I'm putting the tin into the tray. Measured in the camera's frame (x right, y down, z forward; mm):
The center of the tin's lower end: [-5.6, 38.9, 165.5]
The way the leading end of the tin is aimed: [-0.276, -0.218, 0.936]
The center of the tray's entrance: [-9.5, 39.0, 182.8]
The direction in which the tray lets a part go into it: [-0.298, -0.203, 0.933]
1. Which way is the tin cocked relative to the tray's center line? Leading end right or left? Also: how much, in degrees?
Right, 1°
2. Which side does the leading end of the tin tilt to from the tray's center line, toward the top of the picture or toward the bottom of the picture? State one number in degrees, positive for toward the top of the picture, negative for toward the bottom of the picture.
1
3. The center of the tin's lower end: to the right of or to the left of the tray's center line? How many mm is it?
Left, 1 mm
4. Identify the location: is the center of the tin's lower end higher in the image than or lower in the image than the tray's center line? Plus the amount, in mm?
Higher, 4 mm
